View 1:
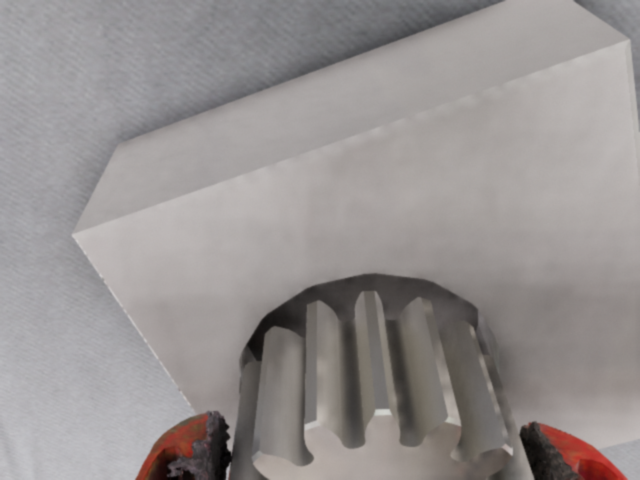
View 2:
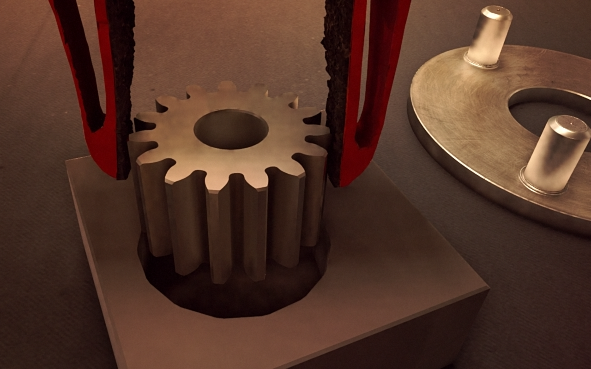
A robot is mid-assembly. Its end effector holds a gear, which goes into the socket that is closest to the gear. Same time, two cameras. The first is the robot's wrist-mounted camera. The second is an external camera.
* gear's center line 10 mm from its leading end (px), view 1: (372, 438)

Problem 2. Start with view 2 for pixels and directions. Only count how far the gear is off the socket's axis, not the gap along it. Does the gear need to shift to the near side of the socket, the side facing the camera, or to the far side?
near
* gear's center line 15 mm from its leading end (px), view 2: (232, 167)
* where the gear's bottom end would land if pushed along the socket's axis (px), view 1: (365, 370)
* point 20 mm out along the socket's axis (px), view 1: (382, 475)
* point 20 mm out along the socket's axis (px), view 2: (238, 175)
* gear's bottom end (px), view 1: (368, 392)

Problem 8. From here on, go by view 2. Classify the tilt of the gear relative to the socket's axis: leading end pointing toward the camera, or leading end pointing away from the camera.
toward
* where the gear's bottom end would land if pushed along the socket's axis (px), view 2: (232, 232)
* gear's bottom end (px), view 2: (233, 217)
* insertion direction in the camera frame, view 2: [-0.09, 0.76, 0.64]
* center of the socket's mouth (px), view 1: (369, 379)
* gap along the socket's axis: 5.2 mm
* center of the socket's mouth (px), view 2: (236, 239)

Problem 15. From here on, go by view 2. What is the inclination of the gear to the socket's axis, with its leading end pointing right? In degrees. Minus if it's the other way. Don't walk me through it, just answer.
2

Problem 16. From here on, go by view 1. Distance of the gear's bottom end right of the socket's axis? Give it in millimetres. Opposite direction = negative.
-0.4
